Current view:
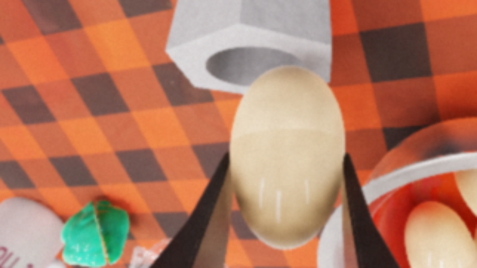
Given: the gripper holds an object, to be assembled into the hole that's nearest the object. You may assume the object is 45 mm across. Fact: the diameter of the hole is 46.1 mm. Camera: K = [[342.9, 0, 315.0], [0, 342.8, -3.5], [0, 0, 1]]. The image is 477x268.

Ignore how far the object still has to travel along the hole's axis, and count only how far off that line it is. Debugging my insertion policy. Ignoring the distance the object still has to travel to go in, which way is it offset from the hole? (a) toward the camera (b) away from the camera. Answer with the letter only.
a
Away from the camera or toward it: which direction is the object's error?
Toward the camera.
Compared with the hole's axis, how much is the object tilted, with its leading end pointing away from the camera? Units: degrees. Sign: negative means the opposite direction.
-0.8
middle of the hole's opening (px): (256, 69)
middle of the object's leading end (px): (289, 69)
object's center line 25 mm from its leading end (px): (288, 126)
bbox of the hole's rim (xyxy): [205, 46, 304, 86]
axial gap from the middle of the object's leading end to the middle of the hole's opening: 3.8 mm
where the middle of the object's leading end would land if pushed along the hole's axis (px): (289, 61)
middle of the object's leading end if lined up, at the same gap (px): (255, 76)
